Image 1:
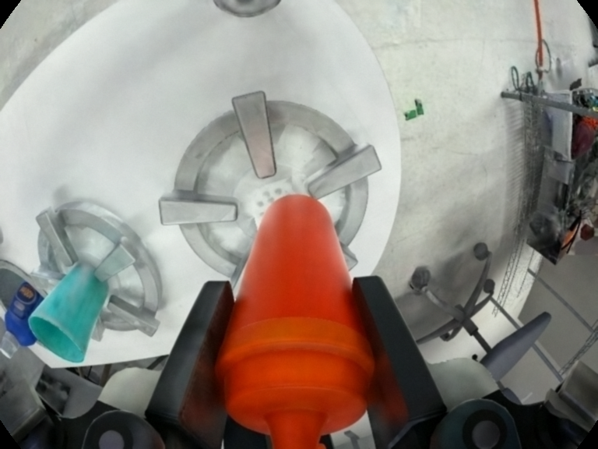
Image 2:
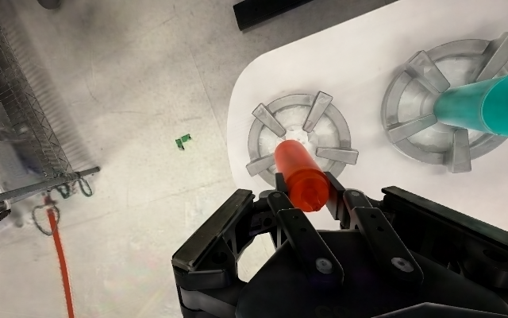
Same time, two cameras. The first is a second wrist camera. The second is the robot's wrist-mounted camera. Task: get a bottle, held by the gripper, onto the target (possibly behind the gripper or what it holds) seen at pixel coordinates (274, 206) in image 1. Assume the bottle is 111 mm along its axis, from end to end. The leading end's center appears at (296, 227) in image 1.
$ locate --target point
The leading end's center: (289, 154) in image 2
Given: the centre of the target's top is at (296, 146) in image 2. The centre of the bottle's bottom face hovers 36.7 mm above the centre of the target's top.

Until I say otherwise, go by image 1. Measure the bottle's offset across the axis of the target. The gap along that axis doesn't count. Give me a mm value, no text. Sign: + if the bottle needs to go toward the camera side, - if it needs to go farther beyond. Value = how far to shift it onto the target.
-1.3

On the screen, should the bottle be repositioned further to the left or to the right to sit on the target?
It should be repositioned further to the left.

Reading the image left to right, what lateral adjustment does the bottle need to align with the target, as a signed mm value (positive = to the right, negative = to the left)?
-8.3 mm

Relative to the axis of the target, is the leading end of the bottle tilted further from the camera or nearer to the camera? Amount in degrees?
further, 6 degrees

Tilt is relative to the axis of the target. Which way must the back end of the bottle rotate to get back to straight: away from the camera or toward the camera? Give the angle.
Away from the camera, 6°

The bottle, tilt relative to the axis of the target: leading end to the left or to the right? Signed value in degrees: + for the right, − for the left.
+9

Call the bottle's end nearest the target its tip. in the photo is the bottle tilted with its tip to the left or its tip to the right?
right
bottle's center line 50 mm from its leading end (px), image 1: (296, 290)
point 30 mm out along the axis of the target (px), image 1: (280, 228)
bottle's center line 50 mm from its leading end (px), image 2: (297, 170)
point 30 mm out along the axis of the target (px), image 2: (296, 151)
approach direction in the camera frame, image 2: [0.20, -0.23, 0.95]
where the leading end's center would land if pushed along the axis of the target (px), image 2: (290, 148)
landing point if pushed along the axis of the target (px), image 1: (286, 201)
